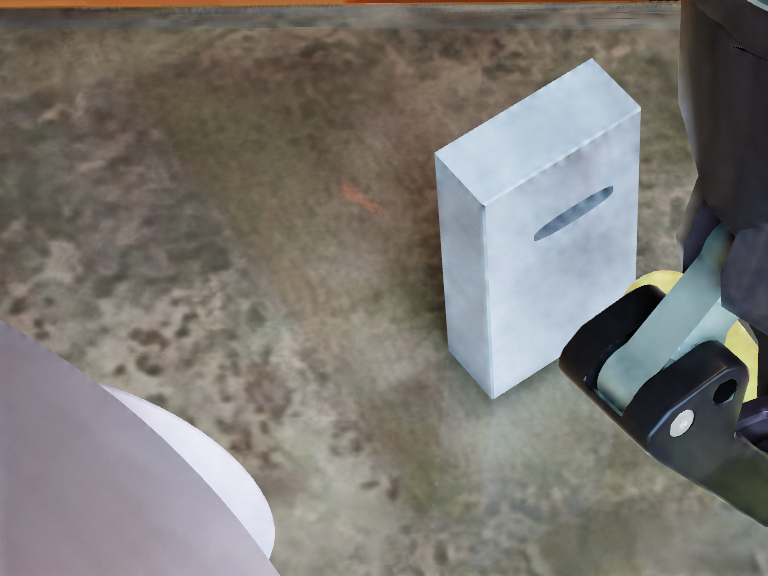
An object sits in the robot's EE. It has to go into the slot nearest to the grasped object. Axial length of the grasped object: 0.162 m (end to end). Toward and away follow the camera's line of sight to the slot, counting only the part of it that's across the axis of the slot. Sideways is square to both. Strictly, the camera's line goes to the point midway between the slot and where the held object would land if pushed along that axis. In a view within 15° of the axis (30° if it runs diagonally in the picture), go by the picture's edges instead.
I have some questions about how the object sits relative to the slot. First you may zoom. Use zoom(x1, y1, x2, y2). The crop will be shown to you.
zoom(450, 120, 700, 370)
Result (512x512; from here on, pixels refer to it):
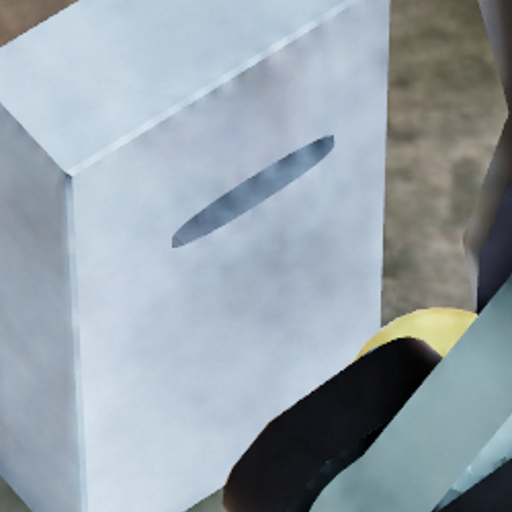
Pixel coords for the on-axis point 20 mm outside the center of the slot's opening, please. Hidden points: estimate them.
(363, 306)
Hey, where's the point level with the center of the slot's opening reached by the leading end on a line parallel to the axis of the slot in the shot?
(241, 176)
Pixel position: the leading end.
(385, 328)
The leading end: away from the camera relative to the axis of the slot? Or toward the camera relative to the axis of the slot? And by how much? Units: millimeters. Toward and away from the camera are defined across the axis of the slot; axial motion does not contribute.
toward, 4.6 mm
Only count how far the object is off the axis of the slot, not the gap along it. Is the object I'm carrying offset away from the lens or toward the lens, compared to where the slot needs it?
It's offset toward the lens.
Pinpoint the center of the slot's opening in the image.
(253, 191)
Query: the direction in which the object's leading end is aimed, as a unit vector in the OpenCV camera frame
[-0.55, -0.64, 0.53]
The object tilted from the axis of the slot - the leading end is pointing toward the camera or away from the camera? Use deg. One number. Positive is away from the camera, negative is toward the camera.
3
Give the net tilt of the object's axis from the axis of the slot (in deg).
3°
